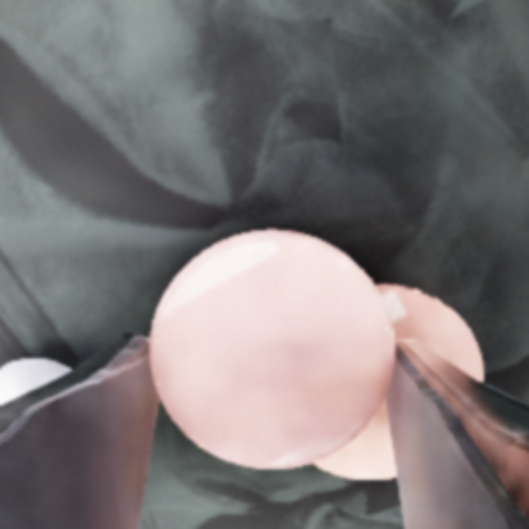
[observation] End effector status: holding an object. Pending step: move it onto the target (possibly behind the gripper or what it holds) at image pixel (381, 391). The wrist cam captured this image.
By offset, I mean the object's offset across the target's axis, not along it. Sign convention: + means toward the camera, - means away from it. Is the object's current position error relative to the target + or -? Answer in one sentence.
The error is +.
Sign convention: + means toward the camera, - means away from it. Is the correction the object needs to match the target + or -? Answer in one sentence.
The correction is -.
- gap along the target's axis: 7.9 mm
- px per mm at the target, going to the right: 3.8
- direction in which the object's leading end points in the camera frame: [-0.04, -0.20, 0.98]
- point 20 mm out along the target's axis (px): [394, 428]
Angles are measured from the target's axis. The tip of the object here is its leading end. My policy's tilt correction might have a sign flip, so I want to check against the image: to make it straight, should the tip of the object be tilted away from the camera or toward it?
The tip should be tilted toward the camera.
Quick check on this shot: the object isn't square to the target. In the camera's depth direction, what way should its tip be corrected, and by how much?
Toward the camera, 6°
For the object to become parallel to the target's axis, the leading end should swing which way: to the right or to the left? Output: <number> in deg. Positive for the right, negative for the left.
+2
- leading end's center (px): [272, 349]
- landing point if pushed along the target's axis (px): [272, 337]
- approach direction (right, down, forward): [-0.03, -0.31, 0.95]
